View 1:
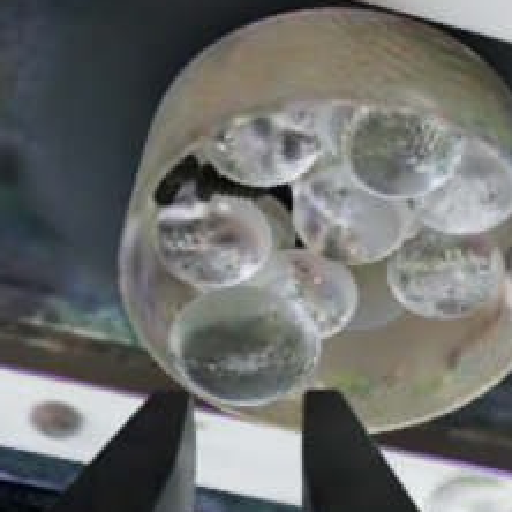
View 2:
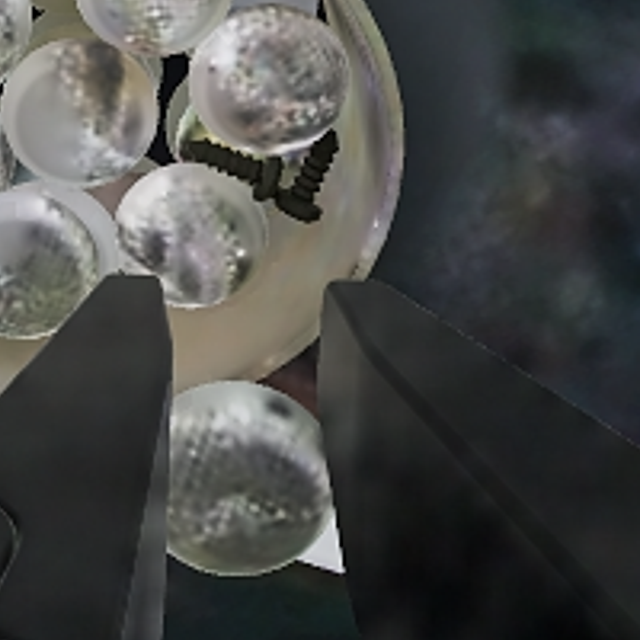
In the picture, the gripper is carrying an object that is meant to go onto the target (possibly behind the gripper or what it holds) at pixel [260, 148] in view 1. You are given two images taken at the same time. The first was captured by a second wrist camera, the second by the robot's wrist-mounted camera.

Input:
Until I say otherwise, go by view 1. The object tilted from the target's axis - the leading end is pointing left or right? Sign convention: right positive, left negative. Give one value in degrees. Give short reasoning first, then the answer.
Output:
Leading end at (244, 339)
10 mm back along its center line: (241, 411)
If it were straight, that would be at (240, 409)
The difference has a component of 1.9 px right
At about 10.17 px/mm, that's 1.9 / 10.17 = 0.2 mm
Its rear end leans asin(0.2 / 10) = 1° that way, so its leading end points left
Answer: -1
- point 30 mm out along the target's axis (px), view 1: (251, 311)
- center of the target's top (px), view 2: (192, 251)
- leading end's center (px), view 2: (233, 471)
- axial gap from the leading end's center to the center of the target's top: 34.6 mm
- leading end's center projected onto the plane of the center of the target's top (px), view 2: (197, 253)
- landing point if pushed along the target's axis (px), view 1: (256, 147)
